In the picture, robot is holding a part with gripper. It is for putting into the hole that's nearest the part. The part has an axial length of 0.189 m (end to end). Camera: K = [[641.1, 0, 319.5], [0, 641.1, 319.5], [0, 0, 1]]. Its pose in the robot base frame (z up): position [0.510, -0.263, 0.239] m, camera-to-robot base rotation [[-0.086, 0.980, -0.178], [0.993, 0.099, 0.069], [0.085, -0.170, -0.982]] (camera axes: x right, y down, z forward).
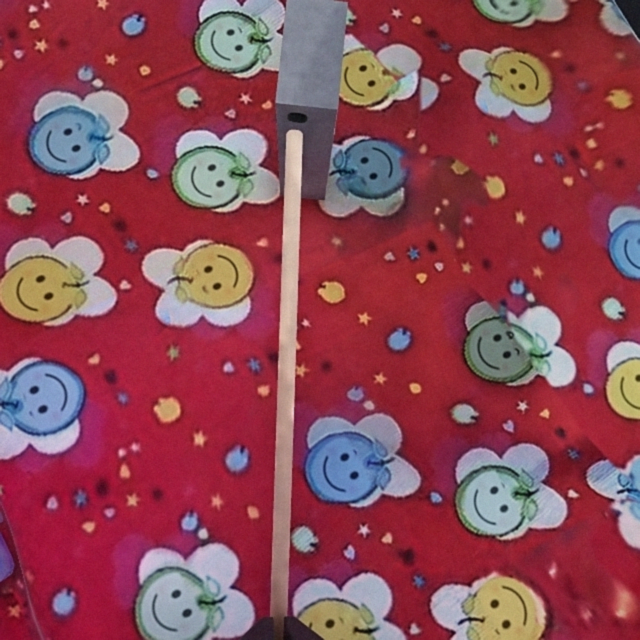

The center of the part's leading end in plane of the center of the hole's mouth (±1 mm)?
No

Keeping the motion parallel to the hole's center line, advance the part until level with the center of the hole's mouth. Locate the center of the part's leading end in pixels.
(296, 113)

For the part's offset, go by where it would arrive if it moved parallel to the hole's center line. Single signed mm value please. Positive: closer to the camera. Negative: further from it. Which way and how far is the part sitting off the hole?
2.3

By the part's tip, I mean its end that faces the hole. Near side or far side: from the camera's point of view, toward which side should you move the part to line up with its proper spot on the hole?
Far side

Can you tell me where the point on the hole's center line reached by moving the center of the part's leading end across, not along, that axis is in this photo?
(295, 136)

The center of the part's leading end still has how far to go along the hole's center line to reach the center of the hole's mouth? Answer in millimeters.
6.0 mm

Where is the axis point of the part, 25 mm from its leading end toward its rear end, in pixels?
(291, 215)

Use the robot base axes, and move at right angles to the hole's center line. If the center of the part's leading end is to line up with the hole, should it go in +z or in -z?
-z

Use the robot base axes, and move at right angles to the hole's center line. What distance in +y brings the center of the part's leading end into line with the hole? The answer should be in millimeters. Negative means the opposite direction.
0.3

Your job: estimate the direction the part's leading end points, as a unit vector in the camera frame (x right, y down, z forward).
[0.02, -0.98, 0.18]

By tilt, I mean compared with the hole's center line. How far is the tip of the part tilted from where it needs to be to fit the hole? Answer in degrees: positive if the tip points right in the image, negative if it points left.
-4°

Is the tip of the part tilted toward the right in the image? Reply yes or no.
no

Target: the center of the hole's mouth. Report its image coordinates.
(297, 117)

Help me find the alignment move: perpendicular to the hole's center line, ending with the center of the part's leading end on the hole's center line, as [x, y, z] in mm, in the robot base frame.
[0.0, 0.3, -2.3]

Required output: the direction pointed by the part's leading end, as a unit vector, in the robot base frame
[-1.00, -0.06, -0.01]

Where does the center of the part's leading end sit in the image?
(294, 132)

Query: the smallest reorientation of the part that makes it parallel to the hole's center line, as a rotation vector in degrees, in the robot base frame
[0, 0, -4]

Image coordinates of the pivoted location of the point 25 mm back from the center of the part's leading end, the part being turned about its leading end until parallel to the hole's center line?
(285, 215)
